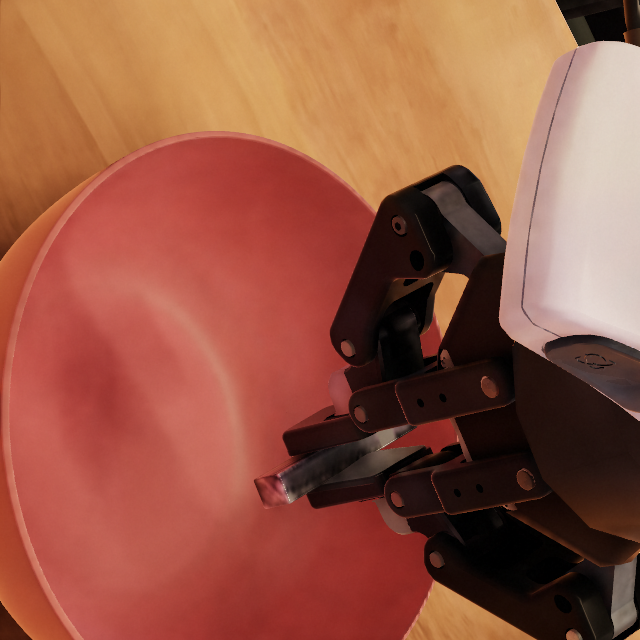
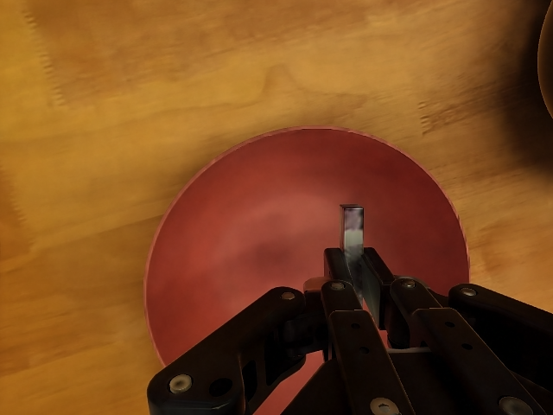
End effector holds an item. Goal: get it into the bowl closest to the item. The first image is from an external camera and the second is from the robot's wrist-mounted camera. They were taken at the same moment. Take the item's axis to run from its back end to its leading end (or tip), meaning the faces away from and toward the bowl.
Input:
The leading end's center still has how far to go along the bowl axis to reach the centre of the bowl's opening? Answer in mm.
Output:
3.2 mm
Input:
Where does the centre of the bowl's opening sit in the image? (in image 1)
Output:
(252, 428)
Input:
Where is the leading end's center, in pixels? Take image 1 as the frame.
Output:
(323, 456)
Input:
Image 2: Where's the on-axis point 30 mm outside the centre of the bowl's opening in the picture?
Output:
(329, 326)
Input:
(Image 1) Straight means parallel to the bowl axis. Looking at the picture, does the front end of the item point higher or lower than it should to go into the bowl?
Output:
lower
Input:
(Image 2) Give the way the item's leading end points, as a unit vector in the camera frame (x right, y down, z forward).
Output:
[-0.02, -0.15, 0.99]
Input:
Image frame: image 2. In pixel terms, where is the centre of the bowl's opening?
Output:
(314, 296)
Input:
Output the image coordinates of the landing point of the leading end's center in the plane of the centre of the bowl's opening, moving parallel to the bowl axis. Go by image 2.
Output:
(346, 258)
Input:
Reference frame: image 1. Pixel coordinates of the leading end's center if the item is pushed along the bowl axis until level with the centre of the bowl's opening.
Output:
(316, 456)
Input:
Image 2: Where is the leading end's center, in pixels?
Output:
(348, 260)
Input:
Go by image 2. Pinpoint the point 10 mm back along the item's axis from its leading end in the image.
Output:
(353, 267)
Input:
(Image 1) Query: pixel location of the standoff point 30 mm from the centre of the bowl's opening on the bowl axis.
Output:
(325, 420)
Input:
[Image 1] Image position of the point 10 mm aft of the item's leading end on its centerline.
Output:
(347, 451)
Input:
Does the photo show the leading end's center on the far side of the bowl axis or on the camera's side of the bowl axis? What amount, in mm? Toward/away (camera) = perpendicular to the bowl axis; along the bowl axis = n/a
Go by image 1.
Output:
Far side, 23.3 mm
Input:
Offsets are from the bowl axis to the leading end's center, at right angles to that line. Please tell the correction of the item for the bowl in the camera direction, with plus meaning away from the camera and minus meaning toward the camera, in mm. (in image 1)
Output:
-23.3 mm
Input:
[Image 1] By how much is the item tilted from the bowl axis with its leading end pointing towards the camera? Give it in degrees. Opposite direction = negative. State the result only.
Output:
-1
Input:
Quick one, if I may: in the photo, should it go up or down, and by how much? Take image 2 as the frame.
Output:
Down, 19.6 mm
